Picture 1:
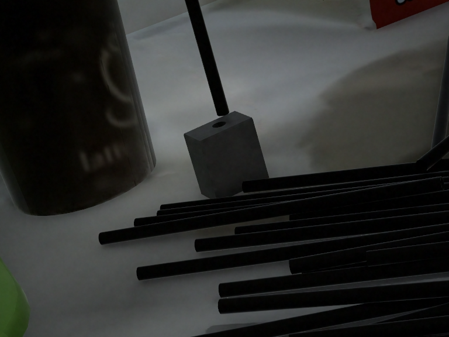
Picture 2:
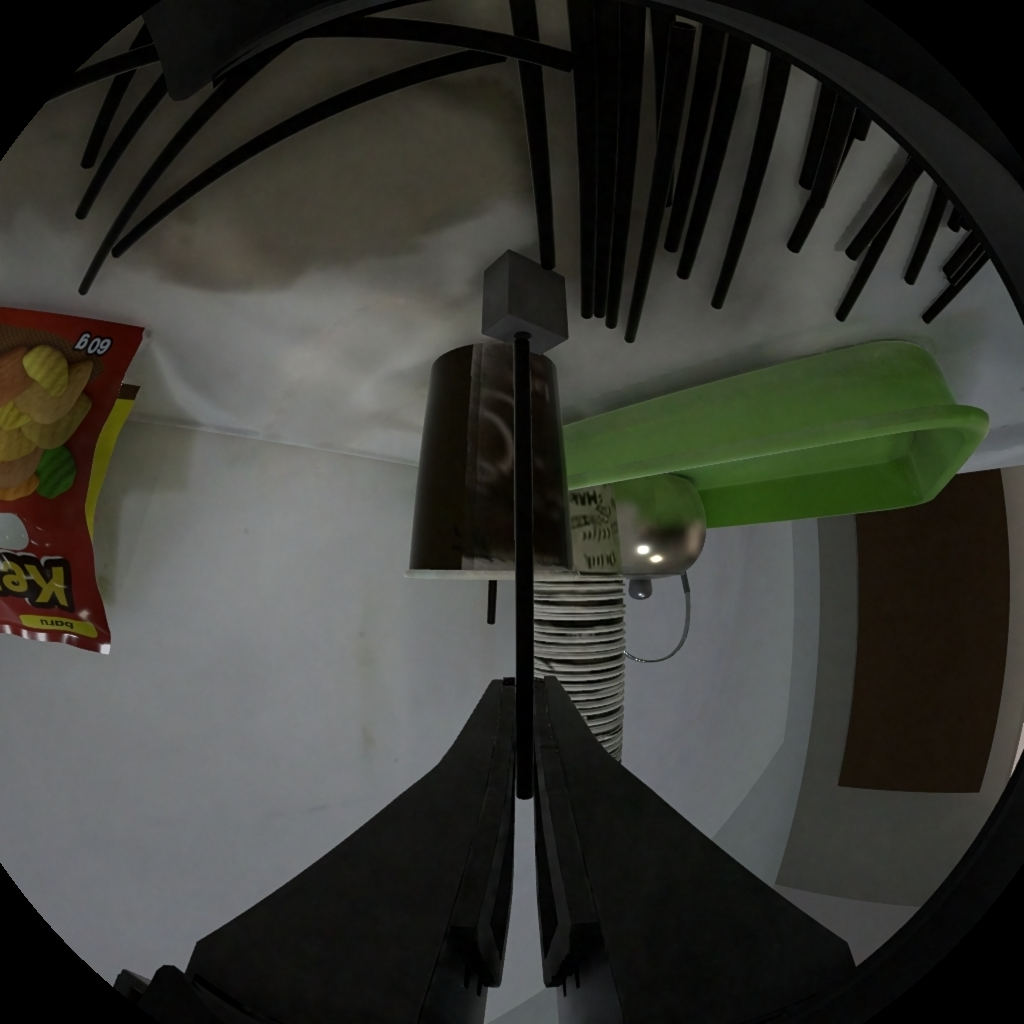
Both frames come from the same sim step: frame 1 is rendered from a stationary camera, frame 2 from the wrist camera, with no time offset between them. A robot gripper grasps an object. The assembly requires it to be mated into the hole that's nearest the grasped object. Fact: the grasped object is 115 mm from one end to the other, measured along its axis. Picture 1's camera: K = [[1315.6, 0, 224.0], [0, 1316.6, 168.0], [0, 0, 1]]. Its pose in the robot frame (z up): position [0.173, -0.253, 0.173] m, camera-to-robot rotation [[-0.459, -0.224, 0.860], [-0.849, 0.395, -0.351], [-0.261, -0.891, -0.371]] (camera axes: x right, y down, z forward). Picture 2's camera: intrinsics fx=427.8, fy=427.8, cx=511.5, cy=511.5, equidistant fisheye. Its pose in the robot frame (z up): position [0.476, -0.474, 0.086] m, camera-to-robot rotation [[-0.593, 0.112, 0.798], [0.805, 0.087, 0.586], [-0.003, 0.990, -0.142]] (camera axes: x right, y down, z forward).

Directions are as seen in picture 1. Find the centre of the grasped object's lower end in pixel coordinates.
(223, 113)
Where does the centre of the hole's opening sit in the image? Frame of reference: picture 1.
(219, 124)
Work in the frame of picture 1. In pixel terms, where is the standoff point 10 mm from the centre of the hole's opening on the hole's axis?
(211, 97)
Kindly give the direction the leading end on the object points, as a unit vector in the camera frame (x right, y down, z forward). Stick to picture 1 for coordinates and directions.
[0.25, 0.89, 0.38]
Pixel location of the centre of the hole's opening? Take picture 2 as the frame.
(522, 335)
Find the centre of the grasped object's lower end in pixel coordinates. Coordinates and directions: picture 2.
(521, 342)
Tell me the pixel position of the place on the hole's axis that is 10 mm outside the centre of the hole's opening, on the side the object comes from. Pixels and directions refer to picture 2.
(523, 367)
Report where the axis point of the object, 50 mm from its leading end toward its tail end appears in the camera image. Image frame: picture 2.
(524, 533)
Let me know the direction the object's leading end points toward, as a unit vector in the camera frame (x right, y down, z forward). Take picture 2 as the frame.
[-0.01, -0.99, 0.15]
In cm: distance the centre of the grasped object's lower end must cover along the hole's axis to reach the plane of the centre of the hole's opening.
0.37 cm
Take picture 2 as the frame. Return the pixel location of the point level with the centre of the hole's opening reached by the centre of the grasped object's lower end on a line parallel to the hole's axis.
(521, 330)
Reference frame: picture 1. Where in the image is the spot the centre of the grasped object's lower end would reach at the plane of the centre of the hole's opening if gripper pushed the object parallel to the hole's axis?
(226, 123)
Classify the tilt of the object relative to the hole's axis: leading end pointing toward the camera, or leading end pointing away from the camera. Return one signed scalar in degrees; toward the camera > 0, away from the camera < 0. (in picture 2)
-1
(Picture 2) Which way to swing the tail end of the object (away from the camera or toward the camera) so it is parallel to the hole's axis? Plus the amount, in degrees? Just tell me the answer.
away, 1°
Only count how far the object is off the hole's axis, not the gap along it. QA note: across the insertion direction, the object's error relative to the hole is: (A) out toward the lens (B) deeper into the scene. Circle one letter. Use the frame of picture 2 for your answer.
A
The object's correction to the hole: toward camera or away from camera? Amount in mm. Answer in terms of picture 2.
Away from camera, 2.6 mm.
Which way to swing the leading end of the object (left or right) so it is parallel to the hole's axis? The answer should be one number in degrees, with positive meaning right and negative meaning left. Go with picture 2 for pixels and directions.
+1
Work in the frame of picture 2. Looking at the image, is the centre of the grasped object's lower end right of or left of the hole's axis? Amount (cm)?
left, 0.03 cm
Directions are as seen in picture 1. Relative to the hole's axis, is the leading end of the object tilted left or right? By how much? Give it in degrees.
0°
